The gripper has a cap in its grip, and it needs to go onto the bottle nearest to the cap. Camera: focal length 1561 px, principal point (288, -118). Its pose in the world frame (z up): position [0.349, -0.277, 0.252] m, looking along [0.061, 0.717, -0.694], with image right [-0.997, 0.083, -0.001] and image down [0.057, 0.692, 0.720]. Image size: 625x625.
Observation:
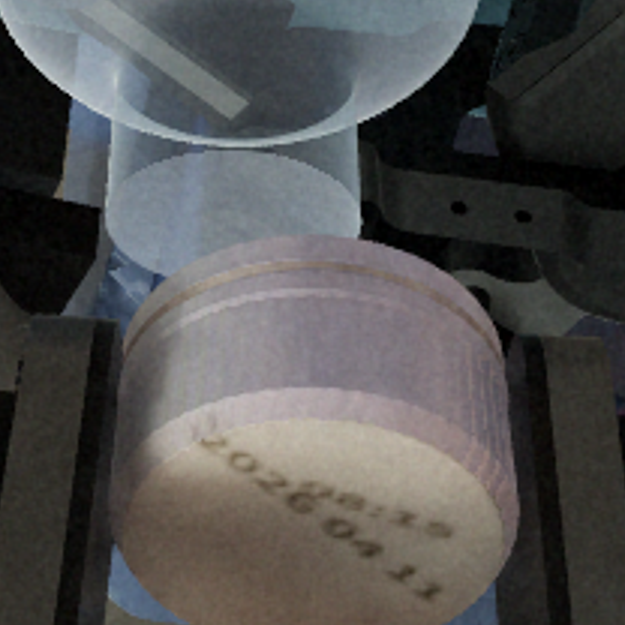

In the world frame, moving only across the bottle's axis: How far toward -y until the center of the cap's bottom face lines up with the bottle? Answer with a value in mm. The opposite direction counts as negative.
-6.3
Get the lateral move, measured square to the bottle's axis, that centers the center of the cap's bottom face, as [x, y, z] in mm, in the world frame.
[8.0, 6.3, 0.0]
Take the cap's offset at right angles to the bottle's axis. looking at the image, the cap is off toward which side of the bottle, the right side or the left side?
the right side
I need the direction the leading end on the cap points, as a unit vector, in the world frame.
[0.00, 0.23, -0.97]
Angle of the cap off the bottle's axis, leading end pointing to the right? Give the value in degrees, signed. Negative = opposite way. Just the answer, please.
1
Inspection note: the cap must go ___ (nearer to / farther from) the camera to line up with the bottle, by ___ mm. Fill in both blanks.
Farther from, 7.0 mm
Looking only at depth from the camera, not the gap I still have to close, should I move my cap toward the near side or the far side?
Toward the far side.
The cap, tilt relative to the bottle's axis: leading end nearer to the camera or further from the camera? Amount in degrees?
Further, 13°
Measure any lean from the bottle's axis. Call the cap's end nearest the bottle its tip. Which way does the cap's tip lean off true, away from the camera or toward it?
Away
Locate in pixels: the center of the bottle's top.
(233, 223)
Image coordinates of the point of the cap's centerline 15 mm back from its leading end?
(310, 523)
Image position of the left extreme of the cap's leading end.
(121, 364)
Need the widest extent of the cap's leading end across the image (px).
381 px
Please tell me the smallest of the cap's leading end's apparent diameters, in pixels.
255 px
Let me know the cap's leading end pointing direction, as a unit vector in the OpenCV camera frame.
[0.02, -0.54, 0.84]
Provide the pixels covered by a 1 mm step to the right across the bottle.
10.2
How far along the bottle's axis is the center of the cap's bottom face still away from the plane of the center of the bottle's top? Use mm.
18.8 mm
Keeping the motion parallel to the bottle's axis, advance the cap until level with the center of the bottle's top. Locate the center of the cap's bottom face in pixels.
(310, 183)
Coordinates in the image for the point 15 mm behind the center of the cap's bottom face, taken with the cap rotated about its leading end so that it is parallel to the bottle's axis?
(313, 545)
